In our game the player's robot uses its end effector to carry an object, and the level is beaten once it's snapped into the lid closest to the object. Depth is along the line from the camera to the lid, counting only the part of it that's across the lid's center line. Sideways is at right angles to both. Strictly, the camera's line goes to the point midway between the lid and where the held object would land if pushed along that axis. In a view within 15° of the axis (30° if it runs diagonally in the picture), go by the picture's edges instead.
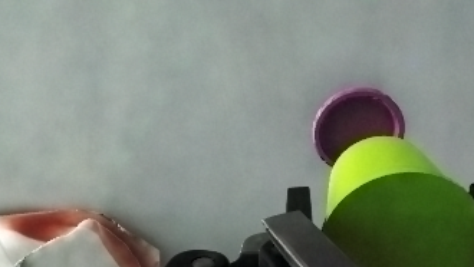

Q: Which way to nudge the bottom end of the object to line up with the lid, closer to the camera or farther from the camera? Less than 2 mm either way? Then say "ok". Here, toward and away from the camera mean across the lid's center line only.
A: Farther
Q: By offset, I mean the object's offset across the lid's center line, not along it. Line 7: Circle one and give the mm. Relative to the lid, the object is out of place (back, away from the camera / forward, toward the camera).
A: Forward, toward the camera, 11.5 mm
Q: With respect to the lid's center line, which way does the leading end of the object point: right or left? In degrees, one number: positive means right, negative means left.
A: -1
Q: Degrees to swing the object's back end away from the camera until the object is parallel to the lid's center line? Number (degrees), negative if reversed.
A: 1
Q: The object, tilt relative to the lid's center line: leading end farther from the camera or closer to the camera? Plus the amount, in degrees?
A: Farther, 1°
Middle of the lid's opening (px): (358,132)
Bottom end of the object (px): (380,180)
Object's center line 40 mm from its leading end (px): (405,233)
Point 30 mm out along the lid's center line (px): (366,151)
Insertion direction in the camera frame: [-0.02, -0.30, 0.95]
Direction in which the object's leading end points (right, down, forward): [-0.04, -0.28, 0.96]
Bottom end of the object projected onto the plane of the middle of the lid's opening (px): (353,112)
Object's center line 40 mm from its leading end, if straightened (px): (402,235)
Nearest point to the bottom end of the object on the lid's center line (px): (387,207)
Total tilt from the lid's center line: 2°
